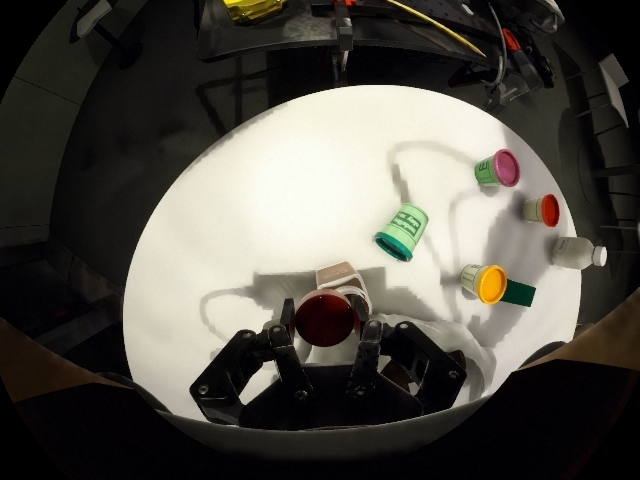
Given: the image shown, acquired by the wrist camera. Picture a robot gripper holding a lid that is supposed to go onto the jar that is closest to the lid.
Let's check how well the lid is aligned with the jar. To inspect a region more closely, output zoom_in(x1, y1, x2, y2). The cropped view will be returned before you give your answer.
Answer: zoom_in(230, 210, 410, 390)
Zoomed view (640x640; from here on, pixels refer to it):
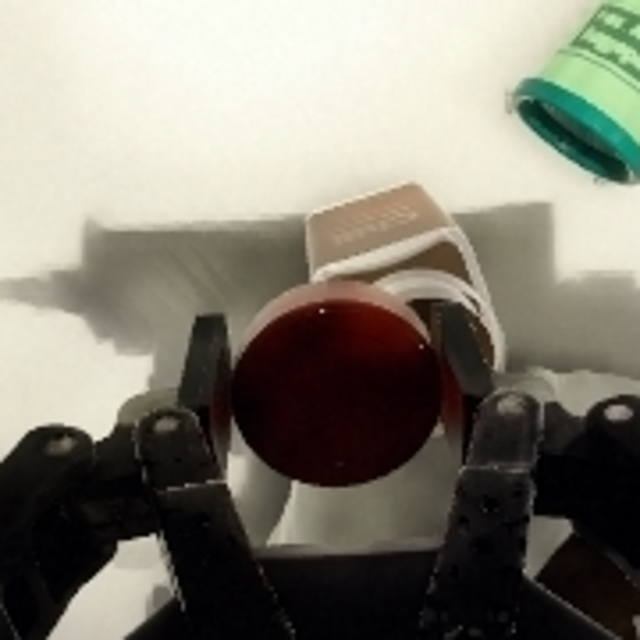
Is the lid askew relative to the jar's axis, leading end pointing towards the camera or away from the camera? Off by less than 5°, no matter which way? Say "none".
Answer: none
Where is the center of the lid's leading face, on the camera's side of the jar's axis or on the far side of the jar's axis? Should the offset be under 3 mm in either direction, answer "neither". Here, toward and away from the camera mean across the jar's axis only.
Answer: Camera's side
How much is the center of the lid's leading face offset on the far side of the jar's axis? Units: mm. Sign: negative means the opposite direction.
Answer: -6
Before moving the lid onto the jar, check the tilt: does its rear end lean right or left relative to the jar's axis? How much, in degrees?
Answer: Left, 1°
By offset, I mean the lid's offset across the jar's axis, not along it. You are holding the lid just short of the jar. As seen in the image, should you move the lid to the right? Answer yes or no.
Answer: Yes
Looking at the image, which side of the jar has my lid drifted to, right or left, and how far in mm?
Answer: Left, 20 mm
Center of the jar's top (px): [425, 365]
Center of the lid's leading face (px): [335, 372]
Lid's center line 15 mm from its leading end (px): [337, 401]
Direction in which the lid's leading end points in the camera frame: [-0.02, -0.10, 1.00]
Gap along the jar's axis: 4 mm
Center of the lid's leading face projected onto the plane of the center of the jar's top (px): [334, 365]
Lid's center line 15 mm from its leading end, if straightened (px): [338, 399]
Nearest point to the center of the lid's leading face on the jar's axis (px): [428, 372]
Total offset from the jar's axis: 21 mm
